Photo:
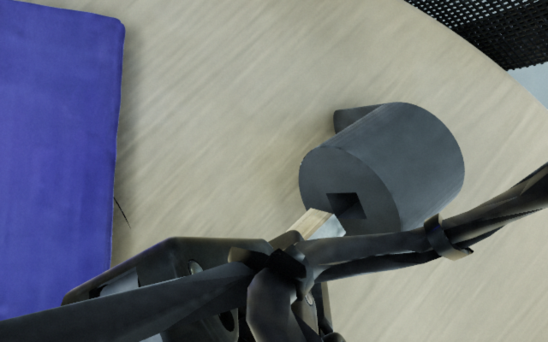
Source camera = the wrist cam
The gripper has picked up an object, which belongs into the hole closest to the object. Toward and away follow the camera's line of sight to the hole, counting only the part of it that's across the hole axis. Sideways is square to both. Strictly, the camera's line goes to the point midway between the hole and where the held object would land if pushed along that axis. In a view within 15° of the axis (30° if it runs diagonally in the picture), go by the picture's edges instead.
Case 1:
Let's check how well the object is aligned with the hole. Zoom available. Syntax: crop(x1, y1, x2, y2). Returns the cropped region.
crop(280, 170, 380, 270)
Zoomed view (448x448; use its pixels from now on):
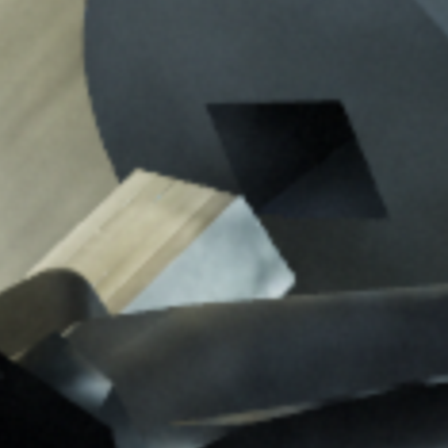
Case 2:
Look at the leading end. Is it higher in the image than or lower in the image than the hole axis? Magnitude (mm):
Lower, 0.1 mm
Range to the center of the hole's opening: 21.8 cm
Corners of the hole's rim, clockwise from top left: (204, 103), (344, 100), (390, 220), (249, 215)
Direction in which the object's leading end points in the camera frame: [0.70, -0.62, 0.36]
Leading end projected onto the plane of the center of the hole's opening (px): (277, 175)
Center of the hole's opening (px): (295, 160)
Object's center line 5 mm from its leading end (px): (179, 258)
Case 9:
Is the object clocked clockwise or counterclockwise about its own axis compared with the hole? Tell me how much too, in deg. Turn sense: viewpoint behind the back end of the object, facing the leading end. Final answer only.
Clockwise, 3 deg
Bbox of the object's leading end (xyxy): [139, 166, 298, 278]
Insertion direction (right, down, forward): [0.70, -0.45, 0.56]
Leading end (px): (217, 221)
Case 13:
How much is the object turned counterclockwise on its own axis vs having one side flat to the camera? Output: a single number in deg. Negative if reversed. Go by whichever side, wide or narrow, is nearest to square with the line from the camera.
-32
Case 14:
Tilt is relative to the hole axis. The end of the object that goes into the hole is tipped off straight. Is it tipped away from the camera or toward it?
toward
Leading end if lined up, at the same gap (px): (234, 206)
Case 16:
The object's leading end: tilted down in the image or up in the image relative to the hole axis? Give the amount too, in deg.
Up, 7 deg
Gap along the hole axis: 8.3 mm
